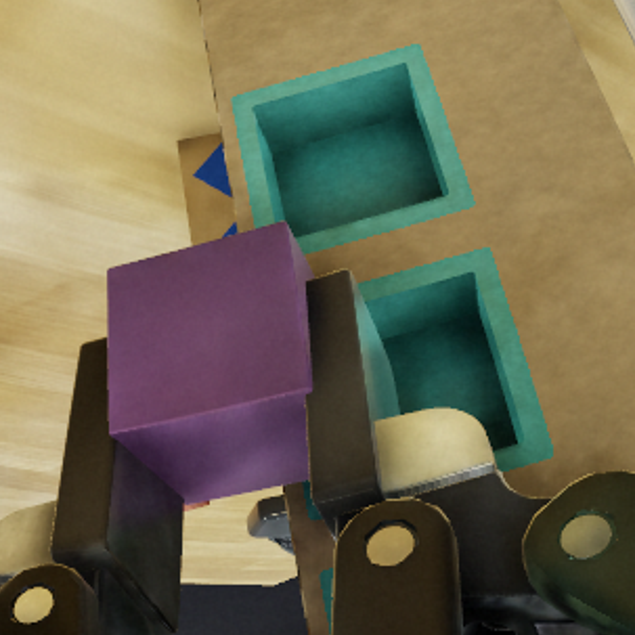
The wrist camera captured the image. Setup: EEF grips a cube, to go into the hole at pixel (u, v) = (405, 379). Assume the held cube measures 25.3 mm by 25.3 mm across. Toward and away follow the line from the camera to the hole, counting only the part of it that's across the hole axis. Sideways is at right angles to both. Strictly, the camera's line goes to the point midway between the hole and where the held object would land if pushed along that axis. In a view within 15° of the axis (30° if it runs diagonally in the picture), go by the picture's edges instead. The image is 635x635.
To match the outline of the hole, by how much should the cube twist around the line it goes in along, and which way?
Anticlockwise, 2°.
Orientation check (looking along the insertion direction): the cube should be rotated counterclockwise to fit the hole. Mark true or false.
True
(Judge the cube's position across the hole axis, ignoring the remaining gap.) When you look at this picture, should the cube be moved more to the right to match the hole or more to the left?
right
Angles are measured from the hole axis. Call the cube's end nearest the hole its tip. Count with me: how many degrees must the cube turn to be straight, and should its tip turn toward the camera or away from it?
7 degrees, away from the camera.
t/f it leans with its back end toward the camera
false
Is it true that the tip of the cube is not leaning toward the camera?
No
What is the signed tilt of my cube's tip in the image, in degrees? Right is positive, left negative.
2°
